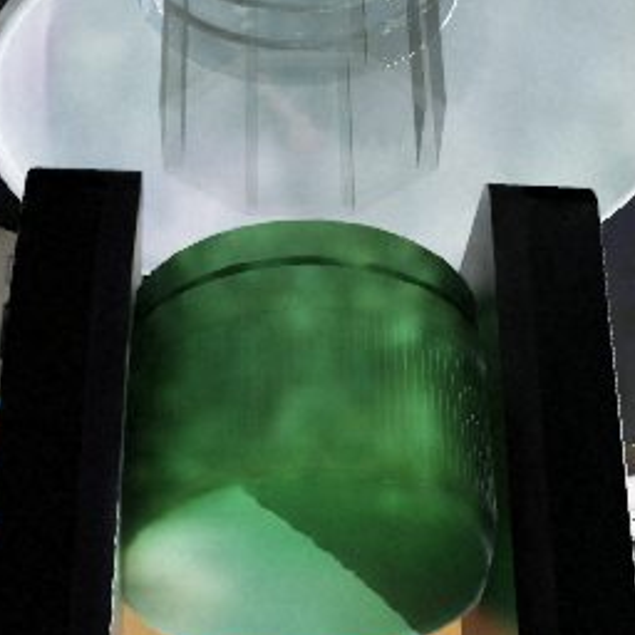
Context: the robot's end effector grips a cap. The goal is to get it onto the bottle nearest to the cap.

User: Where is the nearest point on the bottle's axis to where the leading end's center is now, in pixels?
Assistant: [305, 263]
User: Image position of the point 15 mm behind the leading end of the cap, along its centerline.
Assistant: [305, 524]
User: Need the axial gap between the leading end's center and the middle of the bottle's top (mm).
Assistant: 9.9 mm
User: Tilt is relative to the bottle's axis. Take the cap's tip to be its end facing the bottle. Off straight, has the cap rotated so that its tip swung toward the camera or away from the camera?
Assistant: Away from the camera
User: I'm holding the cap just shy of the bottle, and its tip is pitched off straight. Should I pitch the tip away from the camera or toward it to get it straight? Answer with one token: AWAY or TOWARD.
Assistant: TOWARD
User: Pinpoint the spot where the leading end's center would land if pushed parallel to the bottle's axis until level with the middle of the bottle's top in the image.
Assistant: [300, 213]
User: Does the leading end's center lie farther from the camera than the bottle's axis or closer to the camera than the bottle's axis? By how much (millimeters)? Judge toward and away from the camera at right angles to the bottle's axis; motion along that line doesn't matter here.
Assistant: Farther, 9.4 mm
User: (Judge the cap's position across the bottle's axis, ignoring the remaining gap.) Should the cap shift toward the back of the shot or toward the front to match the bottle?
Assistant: Toward the front
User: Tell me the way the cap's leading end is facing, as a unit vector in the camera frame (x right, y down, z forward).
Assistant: [-0.05, -0.70, 0.71]
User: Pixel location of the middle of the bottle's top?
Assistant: [302, 139]
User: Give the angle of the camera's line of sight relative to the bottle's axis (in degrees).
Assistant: 55°
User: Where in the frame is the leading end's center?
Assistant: [303, 333]
